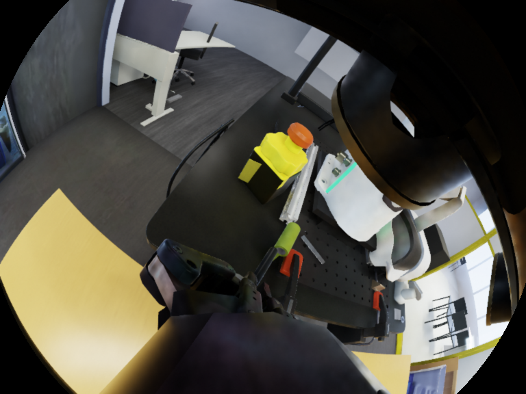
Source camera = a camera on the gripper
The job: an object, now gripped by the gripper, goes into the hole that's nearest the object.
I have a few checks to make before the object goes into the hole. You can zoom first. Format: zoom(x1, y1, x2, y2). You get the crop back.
zoom(230, 200, 330, 300)
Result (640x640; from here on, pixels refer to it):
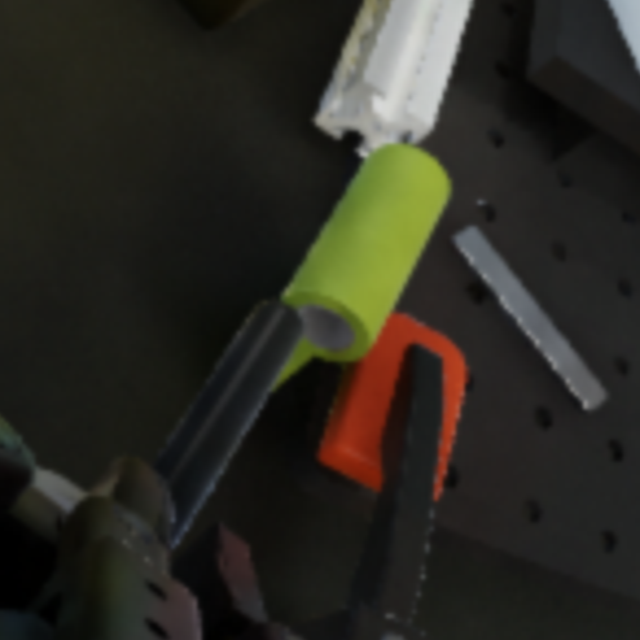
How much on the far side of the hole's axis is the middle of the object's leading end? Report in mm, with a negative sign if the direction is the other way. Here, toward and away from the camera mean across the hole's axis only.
-2
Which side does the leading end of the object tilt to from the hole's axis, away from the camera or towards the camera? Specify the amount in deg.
2° away
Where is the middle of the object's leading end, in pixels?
(284, 313)
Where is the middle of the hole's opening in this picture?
(323, 327)
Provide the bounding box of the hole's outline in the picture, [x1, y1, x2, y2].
[296, 306, 351, 348]
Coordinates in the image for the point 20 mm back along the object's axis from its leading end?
(235, 392)
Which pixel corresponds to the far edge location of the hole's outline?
(314, 342)
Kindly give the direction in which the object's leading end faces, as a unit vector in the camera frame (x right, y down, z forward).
[0.45, -0.50, 0.74]
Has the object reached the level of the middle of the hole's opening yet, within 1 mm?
no
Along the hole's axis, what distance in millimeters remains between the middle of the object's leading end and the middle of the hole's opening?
3 mm
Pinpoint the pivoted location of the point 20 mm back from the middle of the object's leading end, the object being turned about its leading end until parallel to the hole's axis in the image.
(234, 394)
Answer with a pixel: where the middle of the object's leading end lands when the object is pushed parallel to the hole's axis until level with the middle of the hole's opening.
(291, 302)
